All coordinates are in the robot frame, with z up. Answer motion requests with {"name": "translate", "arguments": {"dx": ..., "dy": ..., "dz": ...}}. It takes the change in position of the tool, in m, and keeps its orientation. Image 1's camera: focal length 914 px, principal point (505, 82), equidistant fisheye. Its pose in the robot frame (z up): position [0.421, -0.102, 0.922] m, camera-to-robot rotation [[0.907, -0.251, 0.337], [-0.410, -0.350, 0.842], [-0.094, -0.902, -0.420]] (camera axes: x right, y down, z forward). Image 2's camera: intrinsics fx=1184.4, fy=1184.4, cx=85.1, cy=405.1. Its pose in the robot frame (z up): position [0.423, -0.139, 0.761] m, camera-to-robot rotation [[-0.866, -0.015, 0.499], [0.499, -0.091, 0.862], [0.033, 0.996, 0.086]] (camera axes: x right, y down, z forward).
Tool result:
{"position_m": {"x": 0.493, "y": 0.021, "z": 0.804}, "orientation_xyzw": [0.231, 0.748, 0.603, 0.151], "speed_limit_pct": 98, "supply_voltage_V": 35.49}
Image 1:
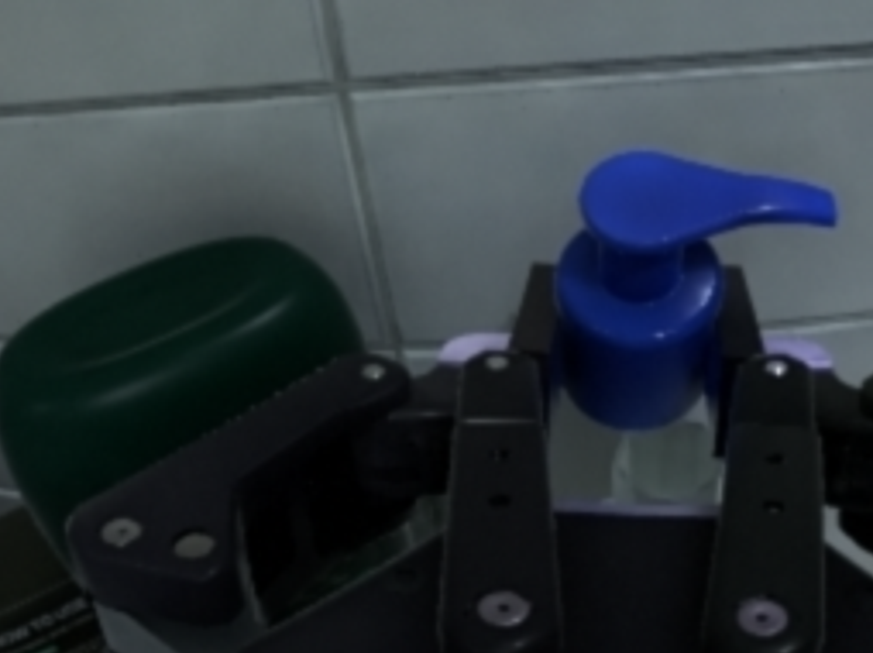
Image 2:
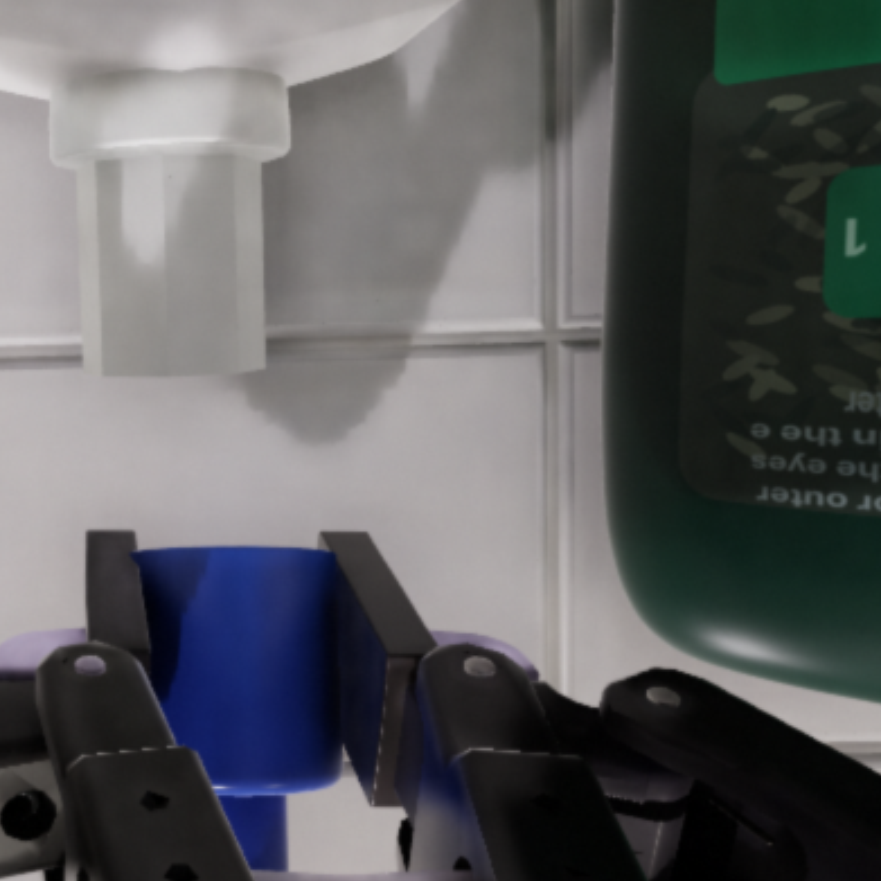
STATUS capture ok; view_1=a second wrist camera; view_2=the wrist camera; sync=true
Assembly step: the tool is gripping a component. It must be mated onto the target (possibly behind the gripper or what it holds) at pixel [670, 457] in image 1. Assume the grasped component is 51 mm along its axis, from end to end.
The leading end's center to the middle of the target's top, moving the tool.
{"name": "translate", "arguments": {"dx": 0.005, "dy": -0.005, "dz": -0.026}}
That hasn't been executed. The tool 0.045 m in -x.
{"name": "translate", "arguments": {"dx": -0.045, "dy": 0.000, "dz": 0.000}}
